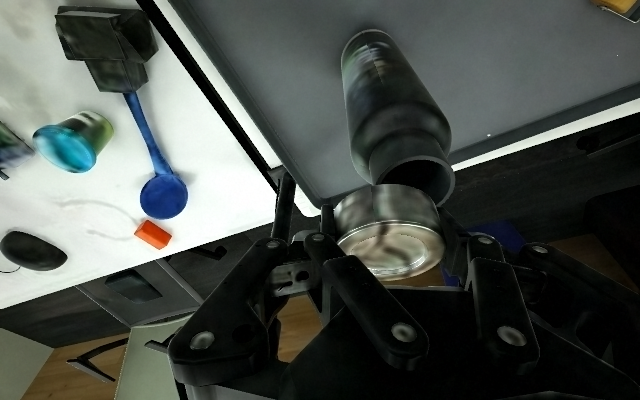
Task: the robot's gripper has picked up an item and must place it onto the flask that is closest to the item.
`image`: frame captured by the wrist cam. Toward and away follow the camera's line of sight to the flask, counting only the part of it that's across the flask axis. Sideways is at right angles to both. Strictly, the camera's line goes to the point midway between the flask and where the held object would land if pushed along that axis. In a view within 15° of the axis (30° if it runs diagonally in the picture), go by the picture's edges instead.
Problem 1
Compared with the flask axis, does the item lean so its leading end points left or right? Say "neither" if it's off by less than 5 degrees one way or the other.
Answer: neither

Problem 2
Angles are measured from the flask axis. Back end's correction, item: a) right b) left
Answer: a

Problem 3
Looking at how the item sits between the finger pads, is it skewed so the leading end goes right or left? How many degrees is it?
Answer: 0 degrees

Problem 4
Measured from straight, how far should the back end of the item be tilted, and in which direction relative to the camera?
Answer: 6°, toward the camera

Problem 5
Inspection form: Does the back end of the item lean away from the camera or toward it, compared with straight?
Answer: The back end leans 6° away from the camera.
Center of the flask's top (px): (414, 189)
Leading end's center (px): (382, 219)
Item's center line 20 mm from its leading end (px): (387, 250)
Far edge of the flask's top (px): (420, 215)
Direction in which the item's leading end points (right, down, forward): [0.03, -0.75, 0.66]

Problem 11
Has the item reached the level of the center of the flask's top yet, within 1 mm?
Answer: No
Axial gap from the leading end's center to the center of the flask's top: 24.3 mm
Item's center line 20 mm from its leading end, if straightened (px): (388, 247)
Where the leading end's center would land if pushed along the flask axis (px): (376, 190)
